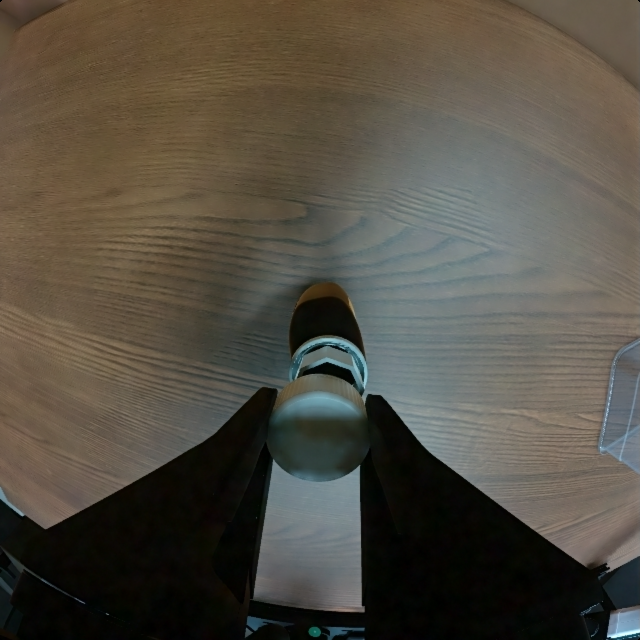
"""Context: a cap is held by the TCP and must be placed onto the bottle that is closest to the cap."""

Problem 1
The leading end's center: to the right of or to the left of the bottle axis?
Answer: Left

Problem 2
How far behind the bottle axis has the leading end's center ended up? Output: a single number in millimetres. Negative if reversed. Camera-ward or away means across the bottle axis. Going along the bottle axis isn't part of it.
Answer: +5.3

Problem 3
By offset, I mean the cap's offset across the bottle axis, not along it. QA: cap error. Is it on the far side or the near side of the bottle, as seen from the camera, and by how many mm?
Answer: Far side, 5.3 mm

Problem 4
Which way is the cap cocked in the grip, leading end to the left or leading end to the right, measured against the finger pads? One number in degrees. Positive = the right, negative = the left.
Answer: 0

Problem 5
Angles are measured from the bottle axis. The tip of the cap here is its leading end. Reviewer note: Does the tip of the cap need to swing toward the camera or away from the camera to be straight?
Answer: The tip needs to swing 7° toward the camera.

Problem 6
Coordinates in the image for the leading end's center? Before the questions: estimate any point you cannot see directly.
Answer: [319, 418]

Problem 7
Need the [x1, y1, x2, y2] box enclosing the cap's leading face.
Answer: [272, 373, 366, 457]

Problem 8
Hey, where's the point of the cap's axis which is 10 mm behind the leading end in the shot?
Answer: [318, 432]

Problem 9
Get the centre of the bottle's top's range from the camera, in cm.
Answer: 10.5 cm

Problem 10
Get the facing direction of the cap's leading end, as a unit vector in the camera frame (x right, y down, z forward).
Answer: [0.02, -0.11, 0.99]

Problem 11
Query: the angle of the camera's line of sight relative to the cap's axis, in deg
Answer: 25°

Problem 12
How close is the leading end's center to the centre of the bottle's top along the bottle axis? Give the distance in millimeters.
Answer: 8.7 mm

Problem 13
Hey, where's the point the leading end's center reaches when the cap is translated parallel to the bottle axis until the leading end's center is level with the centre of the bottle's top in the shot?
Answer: [320, 405]
